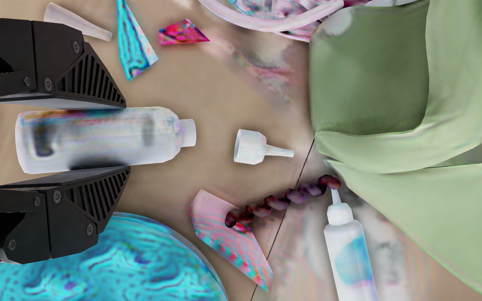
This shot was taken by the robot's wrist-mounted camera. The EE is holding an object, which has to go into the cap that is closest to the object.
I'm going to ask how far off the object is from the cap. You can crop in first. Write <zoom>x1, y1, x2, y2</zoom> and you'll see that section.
<zoom>60, 20, 280, 240</zoom>
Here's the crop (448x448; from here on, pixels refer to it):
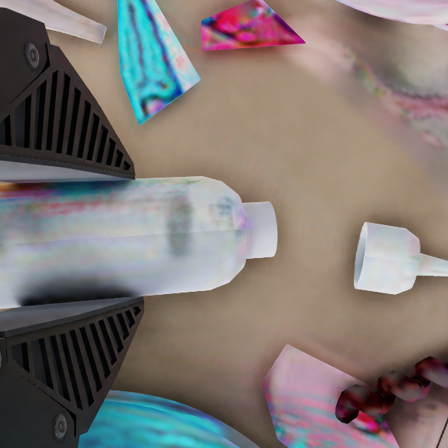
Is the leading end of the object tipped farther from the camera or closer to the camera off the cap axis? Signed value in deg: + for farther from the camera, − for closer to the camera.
13
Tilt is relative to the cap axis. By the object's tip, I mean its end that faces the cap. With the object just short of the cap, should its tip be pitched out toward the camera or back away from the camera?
Out toward the camera
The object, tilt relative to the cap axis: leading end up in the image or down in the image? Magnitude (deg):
up, 12°
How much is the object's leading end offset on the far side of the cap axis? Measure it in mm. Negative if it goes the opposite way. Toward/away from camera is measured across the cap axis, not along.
-6.5
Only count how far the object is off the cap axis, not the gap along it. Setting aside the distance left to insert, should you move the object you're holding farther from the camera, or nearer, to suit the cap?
Farther
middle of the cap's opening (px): (360, 255)
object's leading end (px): (270, 229)
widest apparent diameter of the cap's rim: 57 px
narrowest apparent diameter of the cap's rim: 8 px
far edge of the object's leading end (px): (263, 229)
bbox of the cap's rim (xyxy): [354, 227, 366, 283]
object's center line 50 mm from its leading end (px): (80, 241)
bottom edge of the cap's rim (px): (356, 283)
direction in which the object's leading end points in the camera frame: [0.93, -0.08, 0.36]
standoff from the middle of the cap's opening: 27.3 mm
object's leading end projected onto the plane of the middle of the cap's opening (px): (365, 244)
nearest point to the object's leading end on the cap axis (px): (267, 241)
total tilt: 18°
